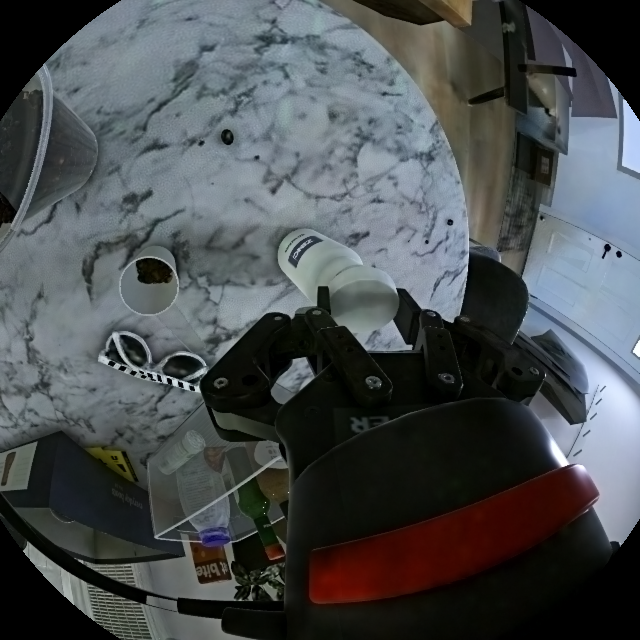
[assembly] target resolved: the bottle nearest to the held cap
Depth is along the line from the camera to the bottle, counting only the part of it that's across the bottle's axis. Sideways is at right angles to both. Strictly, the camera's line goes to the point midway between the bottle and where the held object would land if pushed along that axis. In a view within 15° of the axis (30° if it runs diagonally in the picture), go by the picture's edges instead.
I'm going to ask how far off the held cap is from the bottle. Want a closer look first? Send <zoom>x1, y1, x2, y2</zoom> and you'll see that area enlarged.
<zoom>290, 200, 440, 350</zoom>
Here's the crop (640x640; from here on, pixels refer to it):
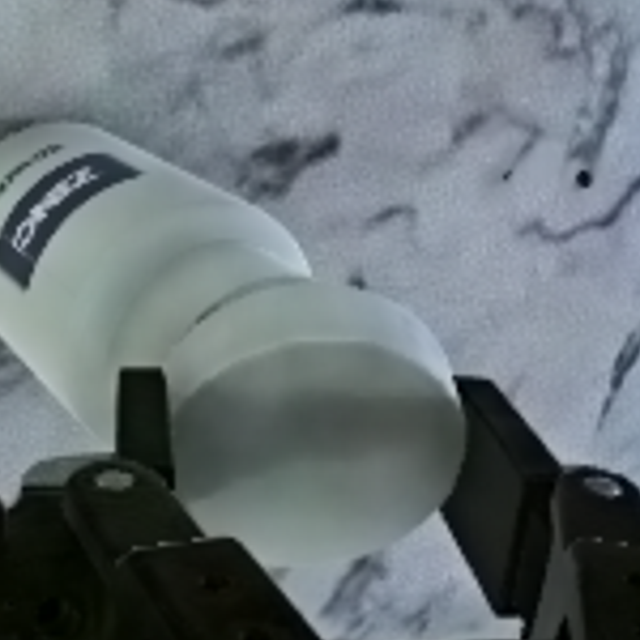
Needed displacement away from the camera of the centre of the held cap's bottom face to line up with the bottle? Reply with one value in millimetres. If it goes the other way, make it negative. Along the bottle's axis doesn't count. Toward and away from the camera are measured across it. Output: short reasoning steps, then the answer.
Leading end at (303, 406), bottle at (263, 390)
Gap along the axis ≈ 13.5 mm
Pushed straight on, it lands at (257, 371)
Its miss has a component of 16.5 px towards the camera
Scale that way ≈ 4.51 px/mm
Offset = 16.5 / 4.51 = 3.7 mm
So: 3.7
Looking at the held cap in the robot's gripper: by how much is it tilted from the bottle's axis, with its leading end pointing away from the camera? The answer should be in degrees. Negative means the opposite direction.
11
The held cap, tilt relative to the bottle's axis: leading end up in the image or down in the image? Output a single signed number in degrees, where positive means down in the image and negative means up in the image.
-27
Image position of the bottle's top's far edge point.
(330, 441)
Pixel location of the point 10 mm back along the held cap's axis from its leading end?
(311, 450)
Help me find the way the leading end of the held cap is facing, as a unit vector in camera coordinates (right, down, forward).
[0.00, -0.72, 0.69]
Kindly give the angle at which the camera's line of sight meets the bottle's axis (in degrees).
42
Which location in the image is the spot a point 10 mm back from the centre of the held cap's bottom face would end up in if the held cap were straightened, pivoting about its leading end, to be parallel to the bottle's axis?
(340, 435)
